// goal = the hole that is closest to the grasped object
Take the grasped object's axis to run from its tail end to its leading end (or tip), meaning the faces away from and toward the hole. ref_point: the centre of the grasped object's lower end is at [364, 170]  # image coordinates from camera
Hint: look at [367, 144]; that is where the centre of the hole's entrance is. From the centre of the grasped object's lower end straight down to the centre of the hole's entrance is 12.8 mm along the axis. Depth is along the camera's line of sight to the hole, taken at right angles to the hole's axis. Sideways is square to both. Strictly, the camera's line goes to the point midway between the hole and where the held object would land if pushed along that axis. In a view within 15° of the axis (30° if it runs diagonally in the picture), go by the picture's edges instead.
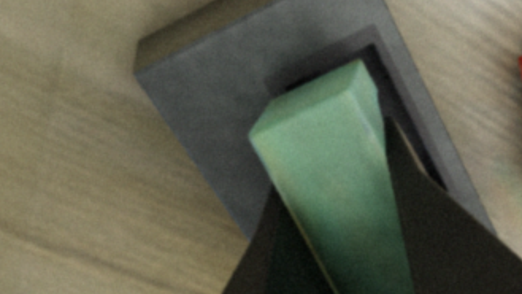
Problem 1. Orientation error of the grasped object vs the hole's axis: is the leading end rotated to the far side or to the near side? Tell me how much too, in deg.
far side, 18°
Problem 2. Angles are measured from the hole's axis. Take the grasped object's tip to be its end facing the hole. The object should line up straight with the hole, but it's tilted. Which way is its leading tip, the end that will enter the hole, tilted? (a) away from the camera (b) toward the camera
a
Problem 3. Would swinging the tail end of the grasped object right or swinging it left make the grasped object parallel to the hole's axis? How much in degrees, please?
right, 14°
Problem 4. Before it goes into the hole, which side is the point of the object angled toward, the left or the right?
It's angled toward the right.
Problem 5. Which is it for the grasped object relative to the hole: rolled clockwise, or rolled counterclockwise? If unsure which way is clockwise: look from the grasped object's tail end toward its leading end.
counterclockwise
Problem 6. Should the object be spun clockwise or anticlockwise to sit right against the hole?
clockwise
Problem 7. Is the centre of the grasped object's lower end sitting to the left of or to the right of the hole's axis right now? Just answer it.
left
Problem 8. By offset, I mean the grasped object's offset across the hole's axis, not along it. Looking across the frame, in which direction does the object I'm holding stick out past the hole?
To the left.
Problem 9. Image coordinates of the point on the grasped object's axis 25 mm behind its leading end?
[354, 210]
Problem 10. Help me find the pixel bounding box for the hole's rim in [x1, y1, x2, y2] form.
[277, 42, 449, 233]
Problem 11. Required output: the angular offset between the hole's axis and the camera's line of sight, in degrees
36°
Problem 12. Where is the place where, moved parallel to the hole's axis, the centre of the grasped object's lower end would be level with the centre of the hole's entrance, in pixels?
[354, 145]
